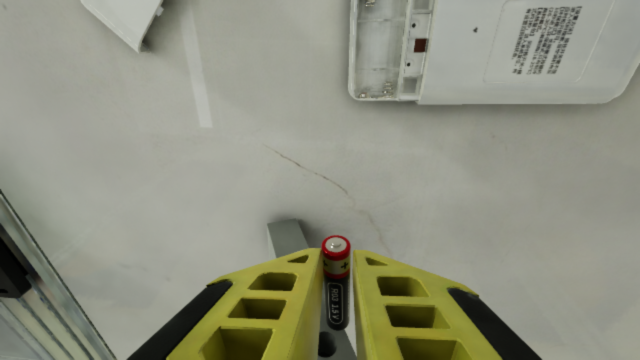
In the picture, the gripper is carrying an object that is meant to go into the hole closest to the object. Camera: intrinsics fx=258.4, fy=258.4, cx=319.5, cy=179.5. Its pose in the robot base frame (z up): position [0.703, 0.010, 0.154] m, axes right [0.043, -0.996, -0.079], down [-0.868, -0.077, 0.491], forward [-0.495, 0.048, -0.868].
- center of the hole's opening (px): (324, 344)
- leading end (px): (337, 319)
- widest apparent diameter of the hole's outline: 26 px
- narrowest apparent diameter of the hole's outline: 25 px
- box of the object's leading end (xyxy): [325, 308, 349, 331]
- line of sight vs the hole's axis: 28°
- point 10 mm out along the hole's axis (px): (326, 331)
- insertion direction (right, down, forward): [-0.04, 0.87, 0.49]
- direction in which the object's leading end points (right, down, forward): [0.05, 0.87, 0.50]
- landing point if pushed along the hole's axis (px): (335, 339)
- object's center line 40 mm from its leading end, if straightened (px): (346, 251)
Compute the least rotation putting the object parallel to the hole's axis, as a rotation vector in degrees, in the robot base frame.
[0, 0, -5]
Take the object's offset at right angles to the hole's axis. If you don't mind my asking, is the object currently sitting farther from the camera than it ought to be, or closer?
farther
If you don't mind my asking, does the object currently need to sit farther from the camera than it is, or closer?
closer
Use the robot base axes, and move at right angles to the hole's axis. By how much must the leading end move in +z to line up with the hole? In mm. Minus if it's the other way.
2.3
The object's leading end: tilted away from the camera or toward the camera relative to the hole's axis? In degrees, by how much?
away, 1°
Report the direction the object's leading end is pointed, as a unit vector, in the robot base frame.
[-1.00, -0.09, -0.01]
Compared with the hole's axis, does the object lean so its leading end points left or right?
right
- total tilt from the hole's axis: 5°
